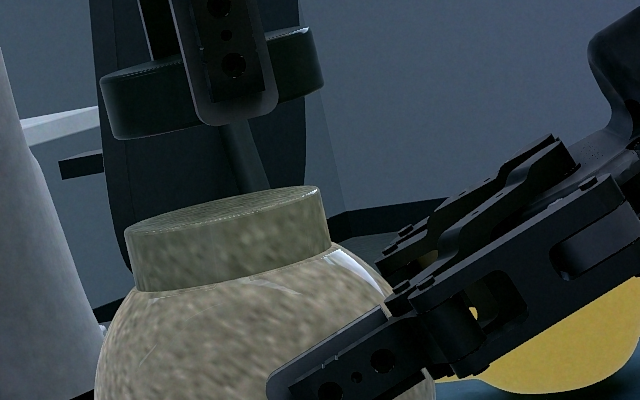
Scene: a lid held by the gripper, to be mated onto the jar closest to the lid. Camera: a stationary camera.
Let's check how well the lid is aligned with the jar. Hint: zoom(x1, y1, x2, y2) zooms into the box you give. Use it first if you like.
zoom(30, 0, 410, 380)
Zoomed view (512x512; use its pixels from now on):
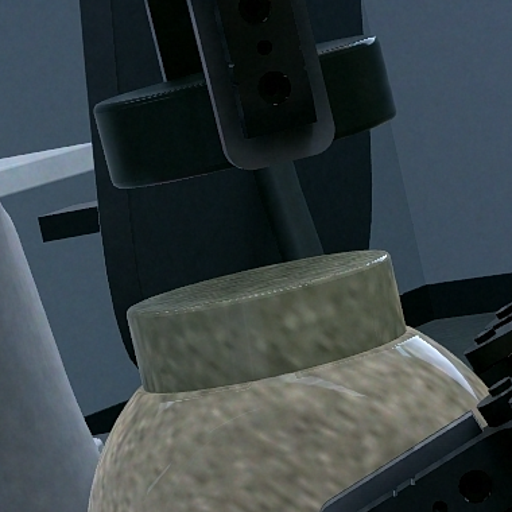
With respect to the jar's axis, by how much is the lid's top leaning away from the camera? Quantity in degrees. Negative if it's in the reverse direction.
-0.3
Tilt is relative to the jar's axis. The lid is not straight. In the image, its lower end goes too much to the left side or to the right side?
right
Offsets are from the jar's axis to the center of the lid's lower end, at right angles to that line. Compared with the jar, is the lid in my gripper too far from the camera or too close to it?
It's too far from the camera.
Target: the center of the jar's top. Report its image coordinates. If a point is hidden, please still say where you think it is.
[257, 280]
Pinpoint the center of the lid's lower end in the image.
[256, 152]
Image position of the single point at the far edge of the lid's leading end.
[253, 143]
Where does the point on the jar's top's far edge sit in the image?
[255, 267]
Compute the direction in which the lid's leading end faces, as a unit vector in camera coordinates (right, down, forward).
[0.24, 0.96, 0.11]
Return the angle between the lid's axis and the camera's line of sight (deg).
86.2 degrees
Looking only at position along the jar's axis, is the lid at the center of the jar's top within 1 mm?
no
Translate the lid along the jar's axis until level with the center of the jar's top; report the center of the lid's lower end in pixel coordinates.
[281, 266]
